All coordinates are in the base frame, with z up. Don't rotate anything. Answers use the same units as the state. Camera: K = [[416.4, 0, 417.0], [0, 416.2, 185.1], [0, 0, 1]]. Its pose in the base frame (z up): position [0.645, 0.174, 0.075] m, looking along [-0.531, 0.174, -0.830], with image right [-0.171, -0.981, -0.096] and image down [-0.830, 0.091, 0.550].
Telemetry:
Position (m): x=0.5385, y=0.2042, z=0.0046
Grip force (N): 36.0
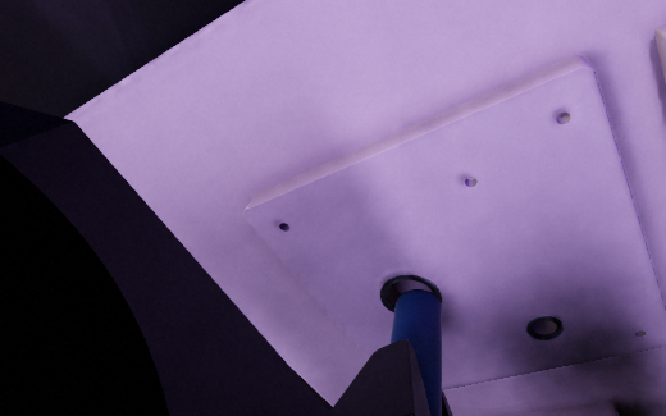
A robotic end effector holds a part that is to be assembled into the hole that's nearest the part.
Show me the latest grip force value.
36.0 N
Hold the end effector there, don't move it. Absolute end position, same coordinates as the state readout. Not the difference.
x=0.5385, y=0.2042, z=0.0046
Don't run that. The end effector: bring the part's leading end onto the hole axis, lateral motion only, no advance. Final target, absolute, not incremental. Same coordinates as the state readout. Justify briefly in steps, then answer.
Now at x=0.5385, y=0.2042, z=0.0046
Move by x=0.0008, y=0.0032, z=0.0000
x: 0.5385 + 0.0008 = 0.5393
y: 0.2042 + 0.0032 = 0.2074
z: 0.0046 + 0.0000 = 0.0046
Answer: x=0.5393, y=0.2074, z=0.0046
